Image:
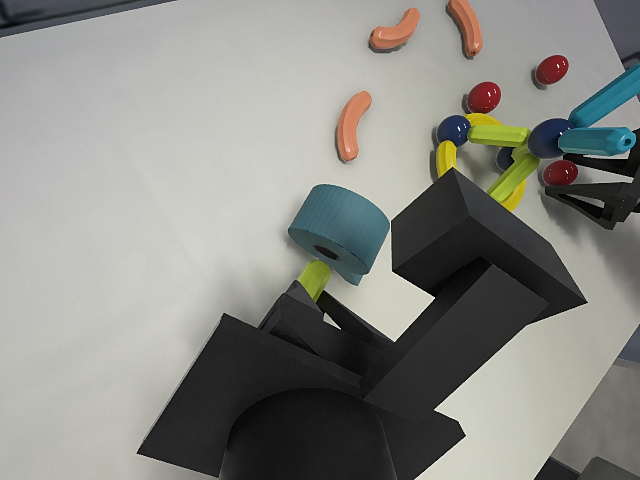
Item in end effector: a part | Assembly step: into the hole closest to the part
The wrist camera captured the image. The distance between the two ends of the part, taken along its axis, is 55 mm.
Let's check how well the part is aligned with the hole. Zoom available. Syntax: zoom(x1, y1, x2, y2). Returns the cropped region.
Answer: zoom(270, 210, 370, 310)
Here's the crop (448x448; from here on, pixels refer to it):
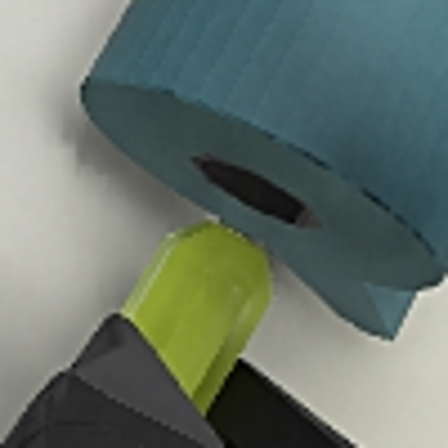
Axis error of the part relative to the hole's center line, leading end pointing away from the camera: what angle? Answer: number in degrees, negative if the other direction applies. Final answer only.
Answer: -14
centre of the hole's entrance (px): (255, 192)
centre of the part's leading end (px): (237, 235)
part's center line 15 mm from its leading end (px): (189, 318)
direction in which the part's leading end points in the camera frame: [0.51, -0.86, 0.01]
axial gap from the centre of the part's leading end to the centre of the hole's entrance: 8.3 mm
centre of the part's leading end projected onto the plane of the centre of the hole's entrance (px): (261, 190)
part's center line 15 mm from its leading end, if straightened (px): (192, 319)
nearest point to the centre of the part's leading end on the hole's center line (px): (231, 236)
